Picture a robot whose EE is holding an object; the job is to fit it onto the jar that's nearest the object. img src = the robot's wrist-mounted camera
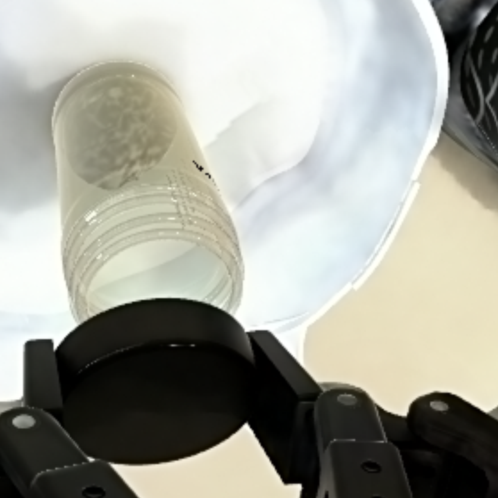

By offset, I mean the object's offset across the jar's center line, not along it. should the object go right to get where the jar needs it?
yes
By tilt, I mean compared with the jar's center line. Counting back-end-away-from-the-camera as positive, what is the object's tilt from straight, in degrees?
5 degrees
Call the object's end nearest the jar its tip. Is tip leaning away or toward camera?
toward
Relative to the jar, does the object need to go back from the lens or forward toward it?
Forward toward the lens, 9 mm.
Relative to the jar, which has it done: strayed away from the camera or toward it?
away
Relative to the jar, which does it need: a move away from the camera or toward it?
toward
